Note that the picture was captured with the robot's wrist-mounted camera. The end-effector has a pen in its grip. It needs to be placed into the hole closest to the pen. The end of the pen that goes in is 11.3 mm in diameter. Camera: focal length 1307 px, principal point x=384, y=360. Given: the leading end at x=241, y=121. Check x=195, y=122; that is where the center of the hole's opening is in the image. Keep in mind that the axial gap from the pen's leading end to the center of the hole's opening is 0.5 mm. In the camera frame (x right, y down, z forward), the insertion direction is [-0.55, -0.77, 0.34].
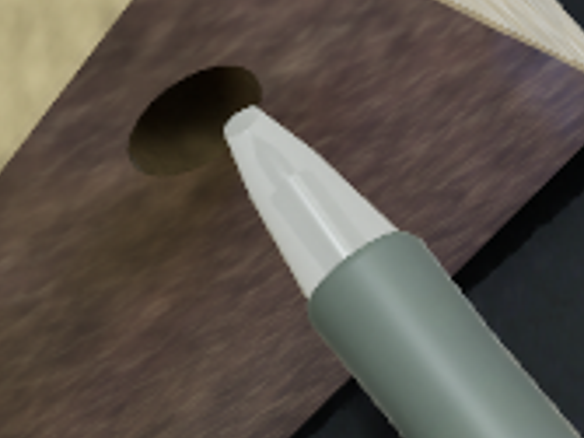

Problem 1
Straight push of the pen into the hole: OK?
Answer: Not yet. Tilt the pen's rear end 6 degrees closer to the camera, pivoting on its leading end. Move the pen 3 mm left and 3 mm closer to the camera. Then guide it straight in.
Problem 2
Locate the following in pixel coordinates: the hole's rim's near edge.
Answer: x=168, y=87
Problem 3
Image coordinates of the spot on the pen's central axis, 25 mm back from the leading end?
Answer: x=415, y=348
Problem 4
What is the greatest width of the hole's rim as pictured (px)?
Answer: 153 px
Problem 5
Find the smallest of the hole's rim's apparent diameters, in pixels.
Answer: 85 px
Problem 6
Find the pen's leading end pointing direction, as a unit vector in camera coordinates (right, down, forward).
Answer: [-0.59, -0.77, 0.24]
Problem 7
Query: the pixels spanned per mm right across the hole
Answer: 12.0
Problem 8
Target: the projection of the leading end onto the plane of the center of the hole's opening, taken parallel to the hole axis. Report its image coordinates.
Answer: x=238, y=117
